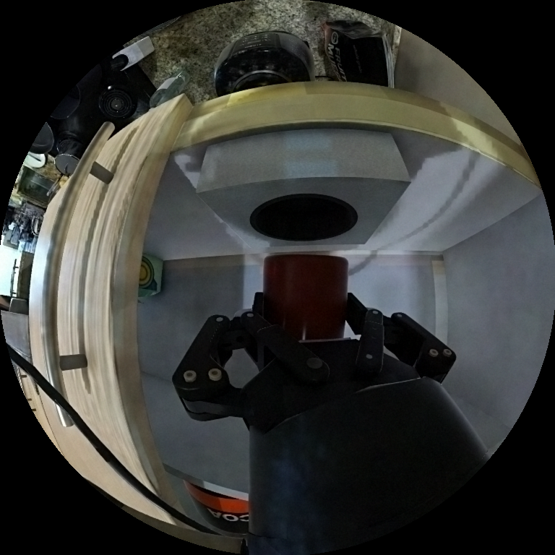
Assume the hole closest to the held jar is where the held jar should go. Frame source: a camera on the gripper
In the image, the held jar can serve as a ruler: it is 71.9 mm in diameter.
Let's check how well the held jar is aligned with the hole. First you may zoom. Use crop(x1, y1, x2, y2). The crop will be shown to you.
crop(190, 190, 400, 400)
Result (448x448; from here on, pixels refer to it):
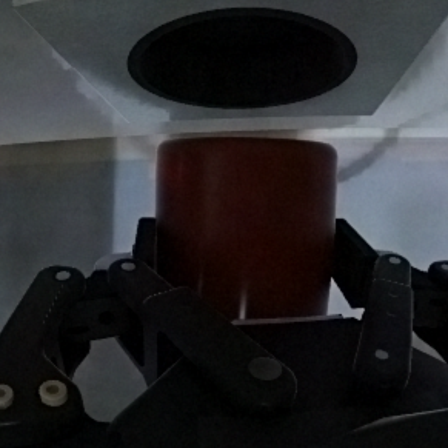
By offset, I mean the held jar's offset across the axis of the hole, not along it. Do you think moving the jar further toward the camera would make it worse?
No
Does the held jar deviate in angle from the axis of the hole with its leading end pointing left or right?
right
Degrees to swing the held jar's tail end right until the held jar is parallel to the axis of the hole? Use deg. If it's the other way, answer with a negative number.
3
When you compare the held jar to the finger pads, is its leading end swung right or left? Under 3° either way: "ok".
ok
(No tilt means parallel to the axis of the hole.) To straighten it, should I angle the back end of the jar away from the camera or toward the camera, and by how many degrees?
Toward the camera, 12 degrees
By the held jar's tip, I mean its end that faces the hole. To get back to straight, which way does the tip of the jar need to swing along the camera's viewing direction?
Away from the camera
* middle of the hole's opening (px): (242, 70)
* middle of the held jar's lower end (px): (247, 141)
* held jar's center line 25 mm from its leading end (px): (245, 204)
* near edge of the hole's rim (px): (239, 15)
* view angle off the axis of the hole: 65°
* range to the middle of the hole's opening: 14.8 cm
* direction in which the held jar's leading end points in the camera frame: [0.02, -1.00, -0.06]
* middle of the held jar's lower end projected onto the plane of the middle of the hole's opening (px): (245, 94)
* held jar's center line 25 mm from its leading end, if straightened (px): (248, 204)
